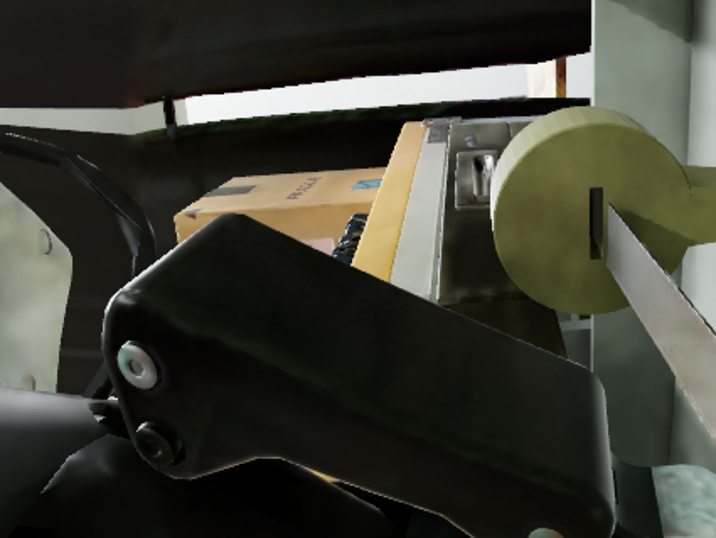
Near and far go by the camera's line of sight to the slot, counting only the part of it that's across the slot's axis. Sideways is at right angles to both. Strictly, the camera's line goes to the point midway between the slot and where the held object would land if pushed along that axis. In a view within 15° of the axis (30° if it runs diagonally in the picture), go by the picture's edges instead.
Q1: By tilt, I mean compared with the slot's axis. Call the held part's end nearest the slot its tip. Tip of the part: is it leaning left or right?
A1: Left.
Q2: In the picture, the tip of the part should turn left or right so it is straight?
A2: right
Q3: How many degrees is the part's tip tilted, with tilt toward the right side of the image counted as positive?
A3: -3°
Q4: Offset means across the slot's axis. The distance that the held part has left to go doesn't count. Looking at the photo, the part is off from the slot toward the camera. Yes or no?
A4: No
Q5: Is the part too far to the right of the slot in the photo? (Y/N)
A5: Y
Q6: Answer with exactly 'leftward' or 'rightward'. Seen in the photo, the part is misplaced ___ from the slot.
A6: rightward
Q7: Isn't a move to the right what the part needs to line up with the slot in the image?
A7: No
